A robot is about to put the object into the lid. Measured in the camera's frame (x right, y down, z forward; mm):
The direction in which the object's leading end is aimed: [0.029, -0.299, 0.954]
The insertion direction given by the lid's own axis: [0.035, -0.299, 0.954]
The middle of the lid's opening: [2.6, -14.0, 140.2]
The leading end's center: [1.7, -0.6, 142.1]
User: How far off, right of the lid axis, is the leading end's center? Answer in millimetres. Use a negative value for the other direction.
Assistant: -0.8
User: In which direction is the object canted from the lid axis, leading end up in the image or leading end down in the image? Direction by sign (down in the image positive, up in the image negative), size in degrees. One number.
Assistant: 0.0
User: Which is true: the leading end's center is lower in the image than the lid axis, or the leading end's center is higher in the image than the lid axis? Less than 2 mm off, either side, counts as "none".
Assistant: Lower
